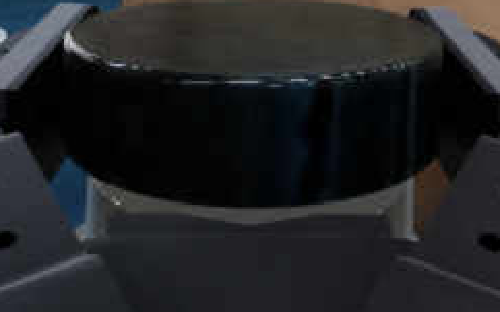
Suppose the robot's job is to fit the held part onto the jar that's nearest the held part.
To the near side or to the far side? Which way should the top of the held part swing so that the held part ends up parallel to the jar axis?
near side

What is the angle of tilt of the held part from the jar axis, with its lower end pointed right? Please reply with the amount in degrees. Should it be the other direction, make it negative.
1.3

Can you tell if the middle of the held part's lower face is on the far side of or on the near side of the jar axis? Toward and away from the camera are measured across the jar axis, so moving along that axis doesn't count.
near side

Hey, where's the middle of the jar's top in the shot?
(252,151)

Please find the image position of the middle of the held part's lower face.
(253,125)

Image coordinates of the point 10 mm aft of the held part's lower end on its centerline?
(253,69)

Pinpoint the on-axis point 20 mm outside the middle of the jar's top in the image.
(256,42)

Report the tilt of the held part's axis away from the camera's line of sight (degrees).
71.0

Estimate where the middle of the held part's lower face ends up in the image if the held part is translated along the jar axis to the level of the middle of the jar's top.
(251,159)

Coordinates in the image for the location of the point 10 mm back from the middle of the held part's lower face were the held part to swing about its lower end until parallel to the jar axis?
(255,70)

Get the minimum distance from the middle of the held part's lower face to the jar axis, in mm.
3.3
